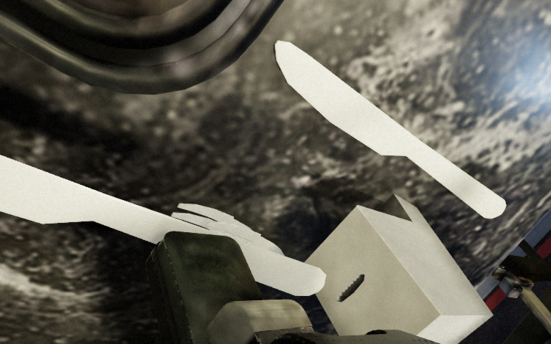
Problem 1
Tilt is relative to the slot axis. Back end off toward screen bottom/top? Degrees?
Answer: Toward screen top, 12°
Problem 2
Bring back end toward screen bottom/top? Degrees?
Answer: Toward screen bottom, 12°
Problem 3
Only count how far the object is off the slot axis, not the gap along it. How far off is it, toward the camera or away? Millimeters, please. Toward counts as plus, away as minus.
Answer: +3.8 mm
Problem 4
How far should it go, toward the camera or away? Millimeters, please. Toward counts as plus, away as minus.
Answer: -3.8 mm
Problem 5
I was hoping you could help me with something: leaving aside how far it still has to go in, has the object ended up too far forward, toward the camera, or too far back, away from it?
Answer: forward
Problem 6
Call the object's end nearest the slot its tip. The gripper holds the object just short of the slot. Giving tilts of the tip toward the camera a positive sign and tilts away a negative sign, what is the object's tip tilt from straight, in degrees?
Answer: +17°
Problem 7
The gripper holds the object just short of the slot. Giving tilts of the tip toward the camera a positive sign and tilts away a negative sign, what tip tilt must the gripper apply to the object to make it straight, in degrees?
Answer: -17°
